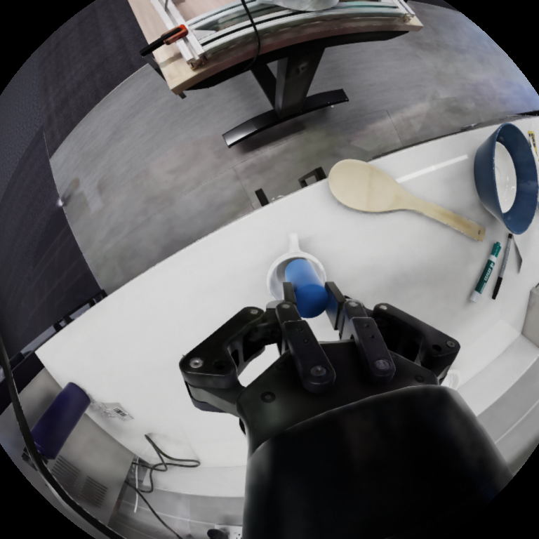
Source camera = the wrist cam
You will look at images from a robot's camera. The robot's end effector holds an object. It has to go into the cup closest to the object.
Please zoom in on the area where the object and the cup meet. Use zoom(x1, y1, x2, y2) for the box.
zoom(240, 210, 360, 330)
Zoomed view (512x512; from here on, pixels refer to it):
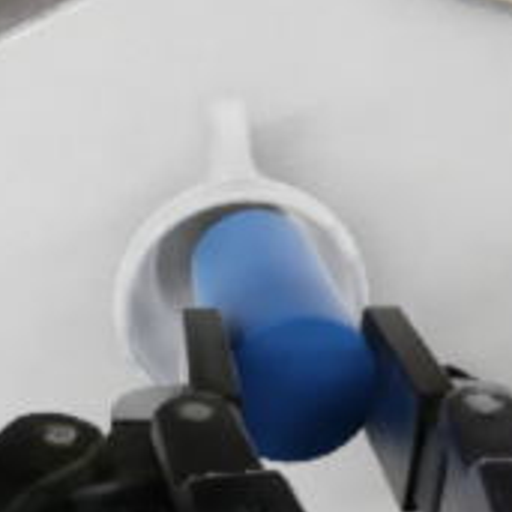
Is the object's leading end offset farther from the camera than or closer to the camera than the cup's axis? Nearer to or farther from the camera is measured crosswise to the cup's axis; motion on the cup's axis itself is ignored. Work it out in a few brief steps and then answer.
Leading end at (253, 269), cup at (244, 314)
Gap along the axis ≈ 5.3 mm
Pushed straight in, it lands at (251, 262)
Its miss has a component of 48.0 px closer to the camera
Scale that way ≈ 3.87 px/mm
Offset = 48.0 / 3.87 = 12.4 mm
Answer: Closer
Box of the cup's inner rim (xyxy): [129, 203, 357, 416]
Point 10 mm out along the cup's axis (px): (249, 330)
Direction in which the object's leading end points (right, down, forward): [-0.01, -0.34, 0.94]
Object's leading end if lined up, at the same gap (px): (247, 323)
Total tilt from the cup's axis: 1°
